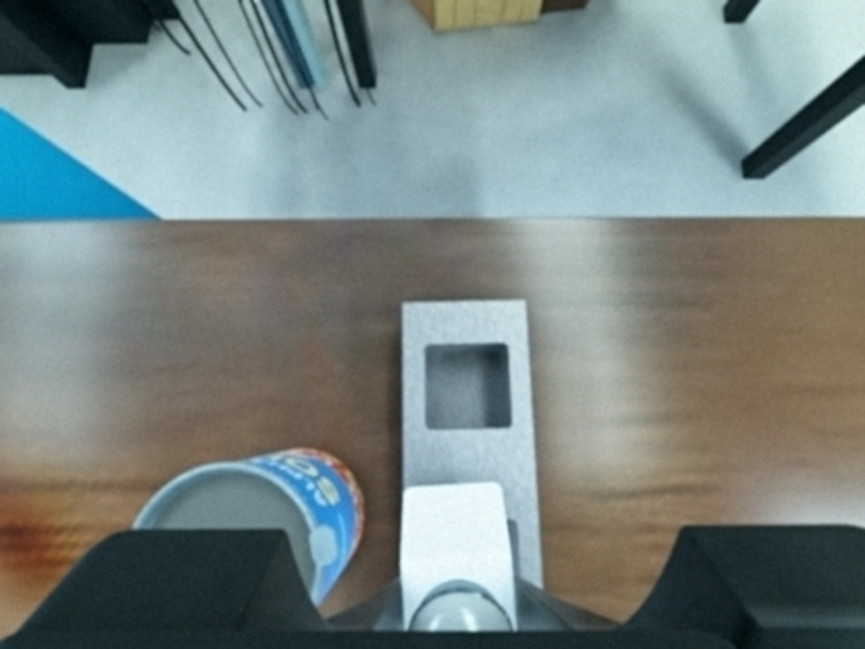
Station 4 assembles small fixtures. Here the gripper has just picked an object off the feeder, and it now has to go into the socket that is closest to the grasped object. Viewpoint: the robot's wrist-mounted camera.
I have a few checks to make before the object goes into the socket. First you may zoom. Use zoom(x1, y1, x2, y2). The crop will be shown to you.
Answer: zoom(270, 319, 600, 649)
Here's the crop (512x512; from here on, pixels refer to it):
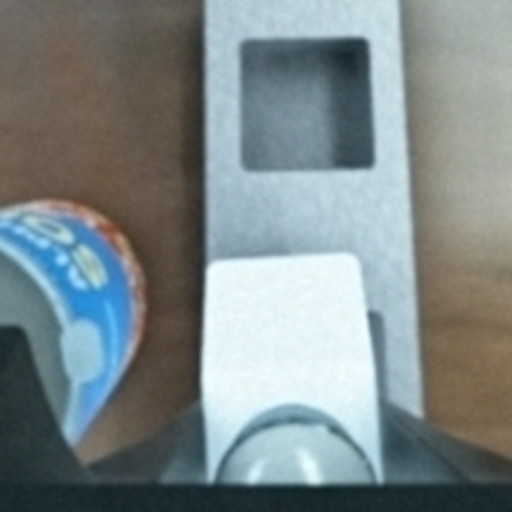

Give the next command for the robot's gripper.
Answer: Swing the object's tail end 9.0° up in the image, pivoting on its leading end. Turn it 2.6° clockwise, as seen from its tail end. Move the object 7.8 mm right and 18.0 mm down in the image. Then guide it straight in.

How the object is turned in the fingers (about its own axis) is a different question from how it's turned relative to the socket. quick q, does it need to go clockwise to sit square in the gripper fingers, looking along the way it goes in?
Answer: yes

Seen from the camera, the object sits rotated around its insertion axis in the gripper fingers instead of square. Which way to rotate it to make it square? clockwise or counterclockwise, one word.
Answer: clockwise
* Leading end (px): [287, 331]
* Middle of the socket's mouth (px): [315, 387]
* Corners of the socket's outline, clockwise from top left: [242, 312], [384, 310], [392, 466], [244, 467]
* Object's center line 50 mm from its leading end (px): [293, 446]
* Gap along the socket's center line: 16.1 mm
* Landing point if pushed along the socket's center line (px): [285, 316]
